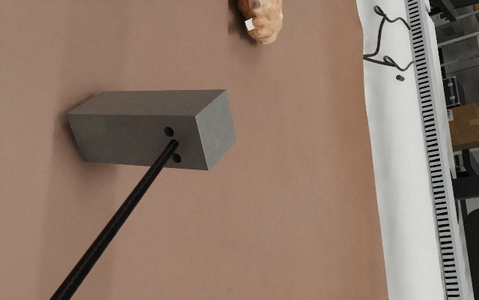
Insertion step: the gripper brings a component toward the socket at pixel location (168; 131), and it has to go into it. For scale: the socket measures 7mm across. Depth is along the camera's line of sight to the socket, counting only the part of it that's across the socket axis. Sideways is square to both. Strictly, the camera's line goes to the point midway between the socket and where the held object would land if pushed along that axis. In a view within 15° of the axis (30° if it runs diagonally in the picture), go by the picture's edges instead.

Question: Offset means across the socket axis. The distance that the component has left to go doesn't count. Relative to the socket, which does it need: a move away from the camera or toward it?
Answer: away
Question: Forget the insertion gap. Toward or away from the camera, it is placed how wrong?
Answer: Too much toward the camera
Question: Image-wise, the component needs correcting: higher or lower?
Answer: Higher
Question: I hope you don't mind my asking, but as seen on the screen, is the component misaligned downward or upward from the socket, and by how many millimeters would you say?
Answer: Downward, 7.5 mm
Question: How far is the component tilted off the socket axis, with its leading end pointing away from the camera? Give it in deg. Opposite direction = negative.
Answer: 16
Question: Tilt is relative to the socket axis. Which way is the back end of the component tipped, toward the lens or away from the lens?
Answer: Toward the lens
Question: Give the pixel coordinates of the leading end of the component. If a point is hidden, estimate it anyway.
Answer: [174, 143]
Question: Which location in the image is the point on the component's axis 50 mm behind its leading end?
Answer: [146, 181]
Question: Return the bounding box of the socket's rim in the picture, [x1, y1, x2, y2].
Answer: [164, 126, 173, 136]
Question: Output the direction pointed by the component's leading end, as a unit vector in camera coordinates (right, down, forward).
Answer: [0.16, -0.40, 0.90]
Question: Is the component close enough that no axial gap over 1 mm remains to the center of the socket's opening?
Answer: no
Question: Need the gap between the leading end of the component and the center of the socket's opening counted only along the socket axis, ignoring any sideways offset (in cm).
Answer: 0.49 cm
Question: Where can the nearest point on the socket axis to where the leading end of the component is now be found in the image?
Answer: [164, 135]
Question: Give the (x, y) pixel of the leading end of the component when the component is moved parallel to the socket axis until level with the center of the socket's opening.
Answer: [178, 139]
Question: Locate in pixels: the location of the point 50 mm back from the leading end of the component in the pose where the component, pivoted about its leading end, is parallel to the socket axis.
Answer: [124, 188]
